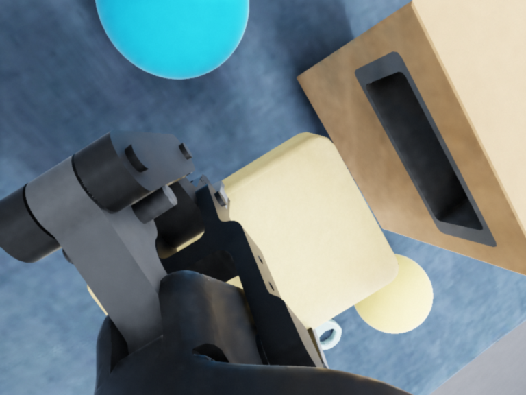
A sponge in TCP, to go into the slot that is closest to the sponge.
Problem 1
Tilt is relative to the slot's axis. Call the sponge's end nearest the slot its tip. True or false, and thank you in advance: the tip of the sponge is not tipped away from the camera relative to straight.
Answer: True
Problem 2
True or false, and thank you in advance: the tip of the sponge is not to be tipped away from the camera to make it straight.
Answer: False
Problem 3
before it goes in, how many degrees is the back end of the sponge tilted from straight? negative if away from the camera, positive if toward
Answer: -8°
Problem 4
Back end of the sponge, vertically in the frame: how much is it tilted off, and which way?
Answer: 3°, up
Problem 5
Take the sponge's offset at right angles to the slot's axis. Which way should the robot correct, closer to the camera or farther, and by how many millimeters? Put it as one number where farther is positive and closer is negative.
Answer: -2.4 mm
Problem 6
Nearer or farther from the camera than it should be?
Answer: farther
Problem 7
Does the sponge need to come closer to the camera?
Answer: Yes.
